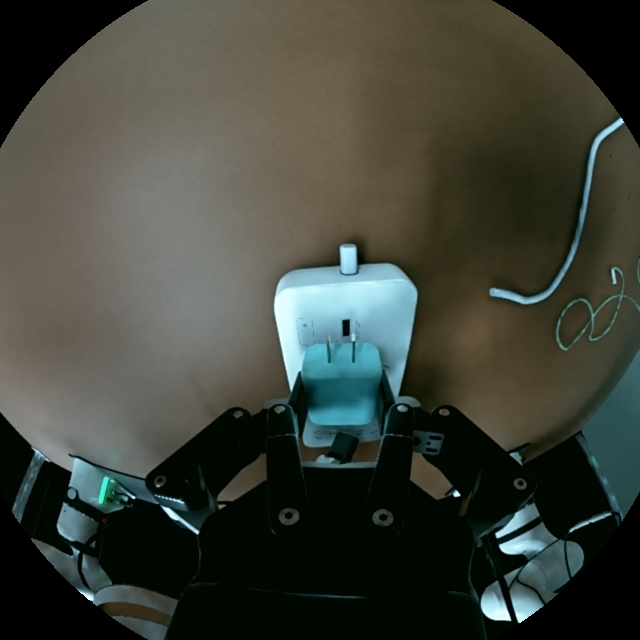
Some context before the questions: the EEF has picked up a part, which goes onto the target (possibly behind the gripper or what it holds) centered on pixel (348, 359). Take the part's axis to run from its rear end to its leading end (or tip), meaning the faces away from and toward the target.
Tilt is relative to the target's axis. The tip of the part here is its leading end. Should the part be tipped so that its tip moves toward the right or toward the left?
Its tip should move toward the left.

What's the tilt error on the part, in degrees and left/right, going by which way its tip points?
7° right

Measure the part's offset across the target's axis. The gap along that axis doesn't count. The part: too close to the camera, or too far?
Too close

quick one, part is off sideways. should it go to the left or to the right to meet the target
to the right

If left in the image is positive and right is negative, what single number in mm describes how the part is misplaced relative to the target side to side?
+5.8 mm
